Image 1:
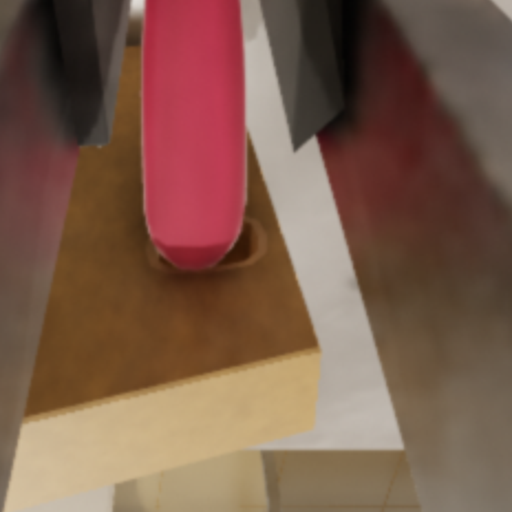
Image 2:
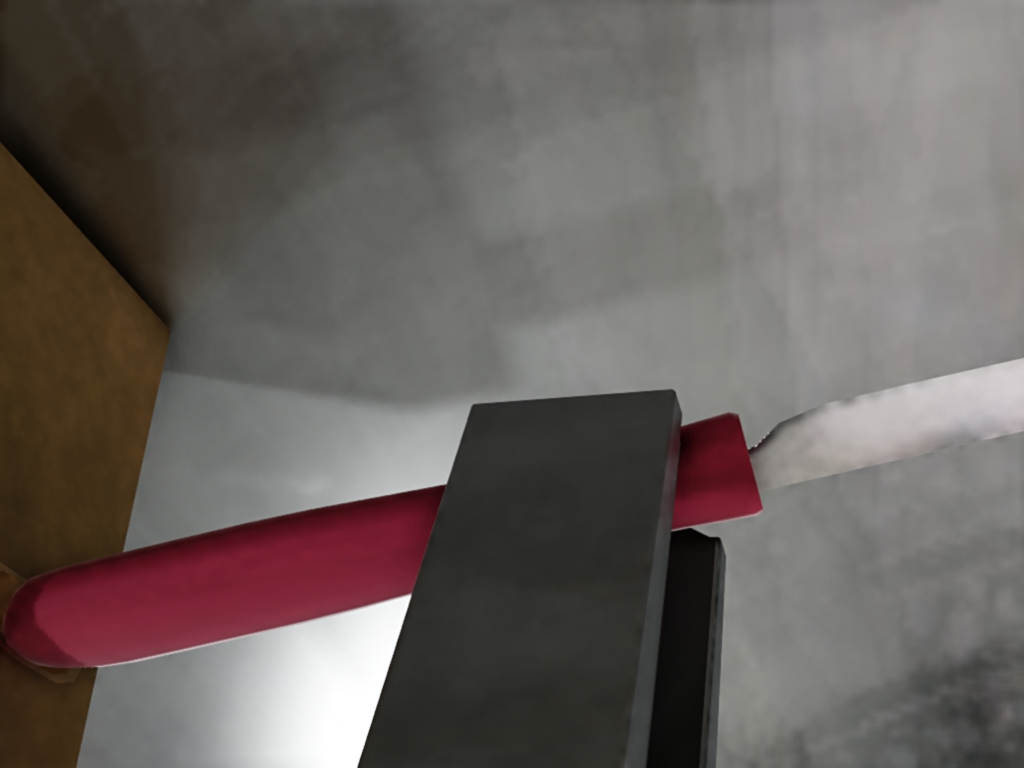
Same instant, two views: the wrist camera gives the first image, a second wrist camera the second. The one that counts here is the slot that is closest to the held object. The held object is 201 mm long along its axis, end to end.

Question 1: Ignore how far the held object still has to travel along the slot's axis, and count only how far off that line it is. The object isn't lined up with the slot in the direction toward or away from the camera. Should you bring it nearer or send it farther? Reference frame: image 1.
Farther
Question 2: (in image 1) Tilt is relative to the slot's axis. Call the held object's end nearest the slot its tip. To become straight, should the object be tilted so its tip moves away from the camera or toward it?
It should be tilted so its tip moves away from the camera.
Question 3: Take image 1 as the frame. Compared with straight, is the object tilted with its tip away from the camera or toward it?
It's tilted with its tip toward the camera.
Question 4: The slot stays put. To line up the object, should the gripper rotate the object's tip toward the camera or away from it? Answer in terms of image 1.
Rotate the tip 4° away from the camera.
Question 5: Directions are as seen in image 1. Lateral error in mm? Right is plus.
-2.3 mm
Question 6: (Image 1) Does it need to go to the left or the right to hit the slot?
right
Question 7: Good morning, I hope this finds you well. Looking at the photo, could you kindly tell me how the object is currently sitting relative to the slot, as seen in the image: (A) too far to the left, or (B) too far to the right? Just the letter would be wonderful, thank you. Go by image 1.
A
